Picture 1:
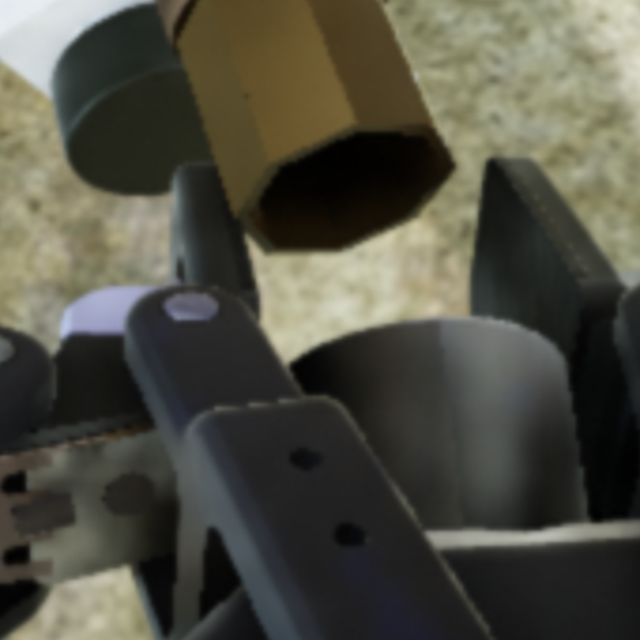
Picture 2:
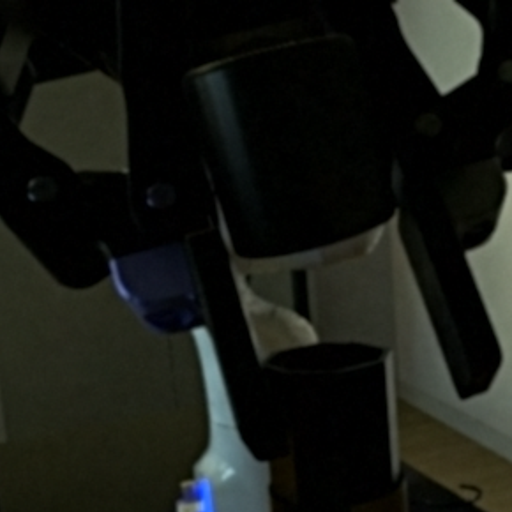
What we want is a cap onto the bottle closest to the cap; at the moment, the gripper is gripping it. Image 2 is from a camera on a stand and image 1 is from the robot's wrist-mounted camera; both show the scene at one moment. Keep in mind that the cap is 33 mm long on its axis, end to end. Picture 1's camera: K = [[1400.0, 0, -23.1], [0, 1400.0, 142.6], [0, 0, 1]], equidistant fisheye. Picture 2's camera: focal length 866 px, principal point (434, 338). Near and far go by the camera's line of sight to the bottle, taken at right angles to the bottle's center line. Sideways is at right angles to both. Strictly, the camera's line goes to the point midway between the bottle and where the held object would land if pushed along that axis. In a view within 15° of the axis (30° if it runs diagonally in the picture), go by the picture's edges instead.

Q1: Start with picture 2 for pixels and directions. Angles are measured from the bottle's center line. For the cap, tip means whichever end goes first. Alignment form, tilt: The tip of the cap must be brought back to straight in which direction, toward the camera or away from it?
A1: The tip must be brought back 3.4° toward the camera.

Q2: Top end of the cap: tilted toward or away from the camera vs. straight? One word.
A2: toward

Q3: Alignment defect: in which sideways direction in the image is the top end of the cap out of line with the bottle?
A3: Left
